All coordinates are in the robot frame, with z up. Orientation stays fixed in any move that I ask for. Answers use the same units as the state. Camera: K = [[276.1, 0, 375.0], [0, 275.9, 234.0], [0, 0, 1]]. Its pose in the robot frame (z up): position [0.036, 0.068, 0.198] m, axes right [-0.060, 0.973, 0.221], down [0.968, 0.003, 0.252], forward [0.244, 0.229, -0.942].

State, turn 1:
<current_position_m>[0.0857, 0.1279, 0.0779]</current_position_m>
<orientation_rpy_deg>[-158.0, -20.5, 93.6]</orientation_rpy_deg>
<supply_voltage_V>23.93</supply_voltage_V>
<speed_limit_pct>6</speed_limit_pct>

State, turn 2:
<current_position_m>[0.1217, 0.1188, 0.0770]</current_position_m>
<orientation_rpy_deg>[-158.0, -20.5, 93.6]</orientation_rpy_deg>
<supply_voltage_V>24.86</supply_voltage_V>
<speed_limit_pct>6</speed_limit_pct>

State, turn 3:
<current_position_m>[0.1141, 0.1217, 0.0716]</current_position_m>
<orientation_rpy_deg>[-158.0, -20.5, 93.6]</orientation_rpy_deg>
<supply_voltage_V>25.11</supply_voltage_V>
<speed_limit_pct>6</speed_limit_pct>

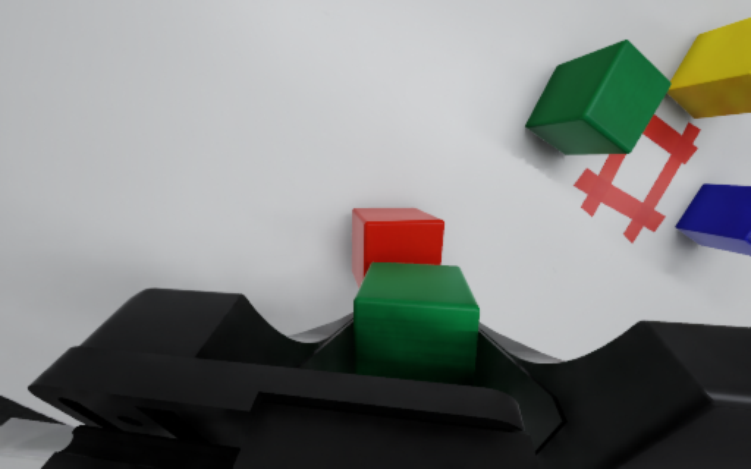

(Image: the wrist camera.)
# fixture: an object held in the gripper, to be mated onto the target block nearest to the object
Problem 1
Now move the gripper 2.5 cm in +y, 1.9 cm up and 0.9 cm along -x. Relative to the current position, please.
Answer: [-0.0090, 0.0250, 0.0190]
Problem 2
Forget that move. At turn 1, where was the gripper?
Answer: [0.0857, 0.1279, 0.0779]
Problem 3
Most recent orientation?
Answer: [-158.0, -20.5, 93.6]
